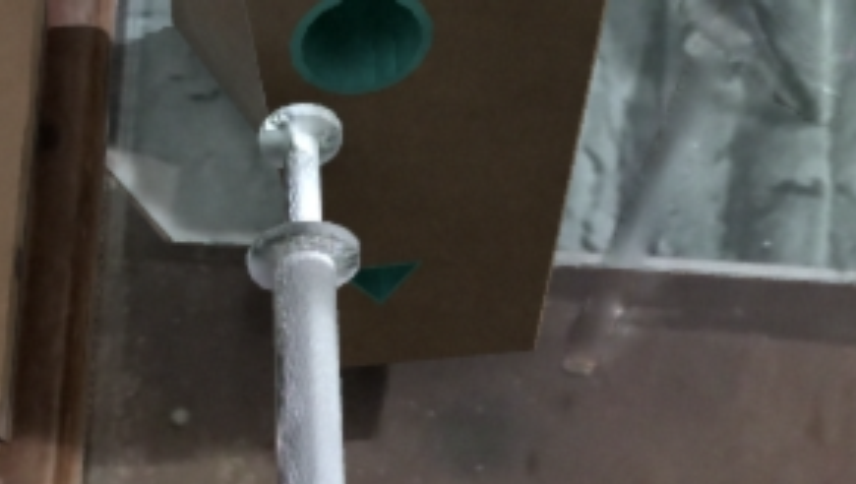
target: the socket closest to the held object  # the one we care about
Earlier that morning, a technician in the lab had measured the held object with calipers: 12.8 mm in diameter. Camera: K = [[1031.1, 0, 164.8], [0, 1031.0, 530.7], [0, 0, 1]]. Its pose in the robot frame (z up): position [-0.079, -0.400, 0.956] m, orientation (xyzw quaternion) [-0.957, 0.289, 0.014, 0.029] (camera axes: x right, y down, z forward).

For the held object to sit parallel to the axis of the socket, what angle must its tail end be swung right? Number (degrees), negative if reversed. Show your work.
Leading end at (300, 132)
30 mm back along its center line: (306, 351)
If it were straight, that would be at (305, 353)
The difference has a component of 0.4 px right
At about 8.98 px/mm, that's 0.4 / 8.98 = 0.0 mm
Its tail end leans asin(0.0 / 30) = 0° that way
Answer: 0
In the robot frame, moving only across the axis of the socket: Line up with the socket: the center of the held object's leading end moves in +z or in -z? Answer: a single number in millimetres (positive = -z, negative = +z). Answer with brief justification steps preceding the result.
Move right ≈ 7.8 mm, along [0.84, -0.52, 0.13]
Move away from the camera ≈ 0.5 mm, along [-0.03, -0.30, -0.95]
z: 7.8 × 0.13 + 0.5 × -0.95 = 0.5 mm
Answer: -0.5
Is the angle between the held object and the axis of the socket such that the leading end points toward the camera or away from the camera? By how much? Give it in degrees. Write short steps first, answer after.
If it were straight, the held object would be seen about 51° from end-on
It's seen about 50° from end-on
Its tail end leans 51 - 50 = 1° toward the camera, so its leading end points away from the camera
Answer: 1 deg away
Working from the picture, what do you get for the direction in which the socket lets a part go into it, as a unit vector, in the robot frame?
[0.54, 0.80, -0.27]
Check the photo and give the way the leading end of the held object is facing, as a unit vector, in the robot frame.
[0.54, 0.80, -0.28]
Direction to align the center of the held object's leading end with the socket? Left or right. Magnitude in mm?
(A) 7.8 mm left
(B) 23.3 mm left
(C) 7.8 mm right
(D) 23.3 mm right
C
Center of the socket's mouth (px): (360, 44)
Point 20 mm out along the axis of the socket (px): (367, 179)
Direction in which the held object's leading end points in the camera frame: [0.02, -0.95, 0.33]
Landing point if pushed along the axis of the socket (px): (297, 48)
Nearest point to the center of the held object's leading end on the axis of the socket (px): (364, 128)
